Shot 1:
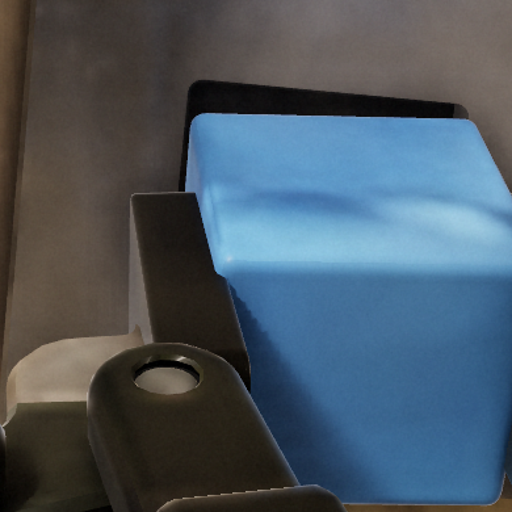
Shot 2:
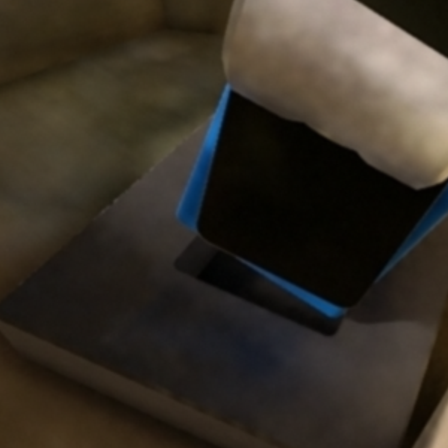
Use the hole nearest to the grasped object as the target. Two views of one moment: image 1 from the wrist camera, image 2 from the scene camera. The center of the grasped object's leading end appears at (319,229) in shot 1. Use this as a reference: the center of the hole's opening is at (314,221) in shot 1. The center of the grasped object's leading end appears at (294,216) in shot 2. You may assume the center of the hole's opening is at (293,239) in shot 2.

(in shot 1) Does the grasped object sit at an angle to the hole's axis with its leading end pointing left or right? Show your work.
Leading end at (319,229)
20 mm back along its center line: (350,334)
If it were straight, that would be at (334,271)
The difference has a component of 19.3 px right
At about 10.61 px/mm, that's 19.3 / 10.61 = 1.8 mm
Its back end leans asin(1.8 / 20) = 5° that way, so its leading end points left
Answer: left
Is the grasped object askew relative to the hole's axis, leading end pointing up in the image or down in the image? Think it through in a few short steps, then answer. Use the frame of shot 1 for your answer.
Leading end at (319,229)
20 mm back along its center line: (350,334)
If it were straight, that would be at (334,271)
The difference has a component of 65.5 px down in the image
At about 10.24 px/mm, that's 65.5 / 10.24 = 6.4 mm
Its back end leans asin(6.4 / 20) = 19° that way, so its leading end points up in the image
Answer: up
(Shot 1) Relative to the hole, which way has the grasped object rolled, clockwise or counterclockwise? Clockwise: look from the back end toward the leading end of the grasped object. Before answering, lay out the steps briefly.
Across its leading end, its midline runs from (180,226) to (456,231)
Matched to the hole, that would run from (181,221) to (455,236)
So it's rolled about 2° counterclockwise
Answer: counterclockwise
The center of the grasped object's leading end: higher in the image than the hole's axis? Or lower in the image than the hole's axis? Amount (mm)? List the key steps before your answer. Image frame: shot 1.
Leading end at (319,229), hole at (314,221)
Gap along the axis ≈ 5.6 mm
Pushed straight in, it lands at (315,218)
Its miss has a component of 2.8 px up in the image
Scale that way ≈ 9.01 px/mm
Offset = 2.8 / 9.01 = 0.3 mm
Answer: 0.3 mm higher
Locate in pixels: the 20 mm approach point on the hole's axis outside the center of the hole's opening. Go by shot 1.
(328,261)
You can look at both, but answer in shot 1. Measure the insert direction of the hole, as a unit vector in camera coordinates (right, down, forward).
[0.06, -0.20, 0.98]
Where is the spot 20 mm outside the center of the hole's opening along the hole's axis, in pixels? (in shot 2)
(304,150)
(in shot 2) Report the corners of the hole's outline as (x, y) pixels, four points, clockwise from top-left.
(263,160), (394,216), (333,339), (169,266)
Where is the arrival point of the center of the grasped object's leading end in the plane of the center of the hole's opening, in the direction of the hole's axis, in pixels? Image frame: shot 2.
(292,238)
